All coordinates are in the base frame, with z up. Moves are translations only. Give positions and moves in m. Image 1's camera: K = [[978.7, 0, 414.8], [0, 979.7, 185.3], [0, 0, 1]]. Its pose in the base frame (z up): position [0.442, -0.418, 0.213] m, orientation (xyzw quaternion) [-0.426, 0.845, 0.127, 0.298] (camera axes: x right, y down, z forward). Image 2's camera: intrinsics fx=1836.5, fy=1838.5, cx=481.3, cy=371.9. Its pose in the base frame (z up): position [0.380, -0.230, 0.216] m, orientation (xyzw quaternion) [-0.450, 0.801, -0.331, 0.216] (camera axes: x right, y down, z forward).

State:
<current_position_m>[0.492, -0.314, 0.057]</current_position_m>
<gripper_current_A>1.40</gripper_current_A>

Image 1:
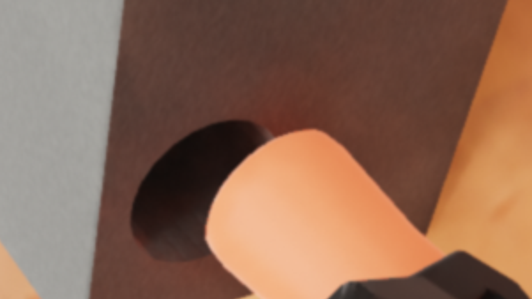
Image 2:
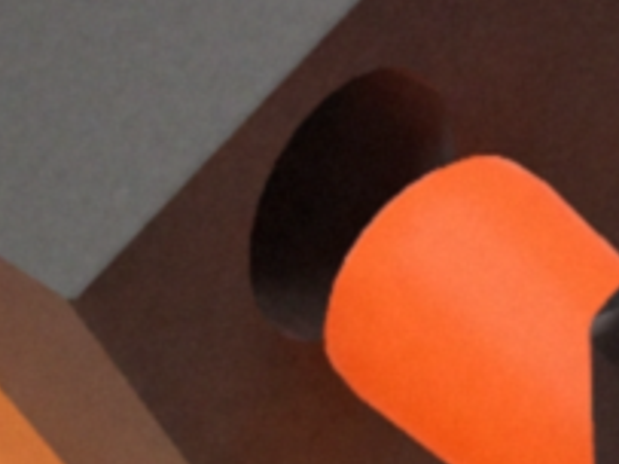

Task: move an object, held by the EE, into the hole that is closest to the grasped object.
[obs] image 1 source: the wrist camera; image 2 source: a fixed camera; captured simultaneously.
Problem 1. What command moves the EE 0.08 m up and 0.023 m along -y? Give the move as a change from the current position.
[0.000, -0.023, 0.080]
